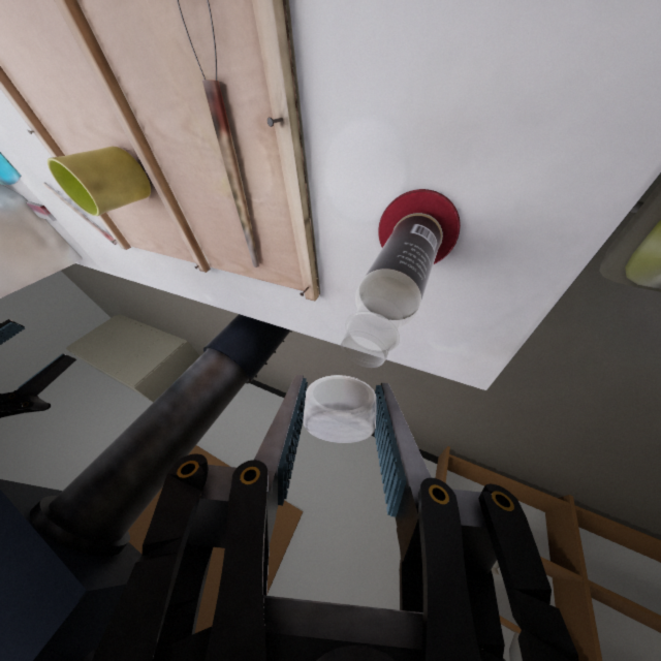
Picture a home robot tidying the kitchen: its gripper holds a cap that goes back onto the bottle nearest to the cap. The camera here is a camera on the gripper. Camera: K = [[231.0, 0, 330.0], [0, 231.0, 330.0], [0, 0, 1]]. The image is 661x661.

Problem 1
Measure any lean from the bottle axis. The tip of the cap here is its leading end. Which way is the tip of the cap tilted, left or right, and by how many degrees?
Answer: Left, 19 degrees
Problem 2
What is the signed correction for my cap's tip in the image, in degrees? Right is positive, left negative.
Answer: 19°
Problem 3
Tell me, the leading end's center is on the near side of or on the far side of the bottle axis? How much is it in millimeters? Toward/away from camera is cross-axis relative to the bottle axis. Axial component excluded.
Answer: 2 mm to the far side
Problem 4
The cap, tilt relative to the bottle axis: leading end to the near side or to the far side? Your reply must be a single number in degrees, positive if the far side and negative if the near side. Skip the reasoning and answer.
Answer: 11
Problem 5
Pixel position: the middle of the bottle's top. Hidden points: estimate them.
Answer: (363, 349)
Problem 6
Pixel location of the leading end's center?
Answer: (340, 395)
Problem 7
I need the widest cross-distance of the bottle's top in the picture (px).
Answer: 48
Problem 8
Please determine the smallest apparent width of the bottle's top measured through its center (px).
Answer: 28
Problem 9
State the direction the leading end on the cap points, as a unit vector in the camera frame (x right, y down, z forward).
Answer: [0.09, -0.66, 0.75]
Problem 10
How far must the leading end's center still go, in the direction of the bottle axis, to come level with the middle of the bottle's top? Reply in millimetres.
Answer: 38 mm
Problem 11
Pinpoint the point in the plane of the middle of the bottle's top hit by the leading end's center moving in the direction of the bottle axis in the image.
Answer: (362, 350)
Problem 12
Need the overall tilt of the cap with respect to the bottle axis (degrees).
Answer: 22
